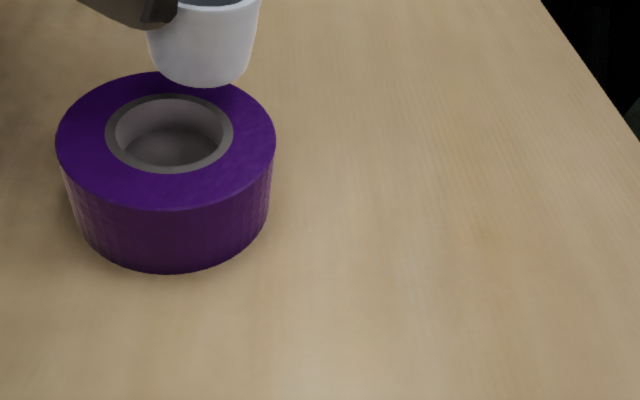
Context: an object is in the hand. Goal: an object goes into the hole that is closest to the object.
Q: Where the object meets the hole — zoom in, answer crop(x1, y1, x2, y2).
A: crop(90, 0, 360, 270)
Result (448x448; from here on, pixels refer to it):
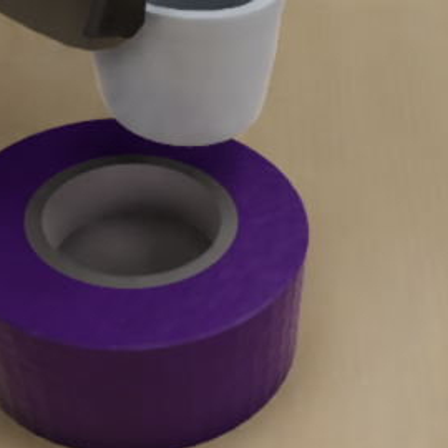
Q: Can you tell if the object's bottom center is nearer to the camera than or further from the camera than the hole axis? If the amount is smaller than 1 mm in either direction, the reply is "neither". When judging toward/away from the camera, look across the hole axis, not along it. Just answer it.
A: Further
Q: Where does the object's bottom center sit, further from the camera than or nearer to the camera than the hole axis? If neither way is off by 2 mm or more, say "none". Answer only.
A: Further
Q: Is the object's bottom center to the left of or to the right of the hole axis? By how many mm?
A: 8.7 mm right
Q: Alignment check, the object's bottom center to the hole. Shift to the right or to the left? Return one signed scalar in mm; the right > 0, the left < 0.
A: -8.7
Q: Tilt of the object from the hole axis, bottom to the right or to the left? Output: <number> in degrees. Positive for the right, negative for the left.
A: -1
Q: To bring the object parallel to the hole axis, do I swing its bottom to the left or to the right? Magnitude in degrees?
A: 1 degree right
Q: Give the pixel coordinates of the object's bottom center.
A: (183, 103)
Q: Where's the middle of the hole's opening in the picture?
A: (134, 216)
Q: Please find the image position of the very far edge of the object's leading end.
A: (180, 61)
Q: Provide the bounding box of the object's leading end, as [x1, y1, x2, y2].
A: [102, 61, 261, 150]
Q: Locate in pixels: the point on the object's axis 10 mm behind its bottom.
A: (183, 46)
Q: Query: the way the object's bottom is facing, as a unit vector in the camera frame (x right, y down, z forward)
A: [-0.17, 0.67, 0.73]
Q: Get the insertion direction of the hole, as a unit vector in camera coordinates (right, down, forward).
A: [-0.15, 0.68, 0.72]
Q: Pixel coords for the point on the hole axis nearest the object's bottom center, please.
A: (127, 137)
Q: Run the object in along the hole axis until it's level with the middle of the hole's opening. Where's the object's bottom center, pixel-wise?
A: (185, 180)
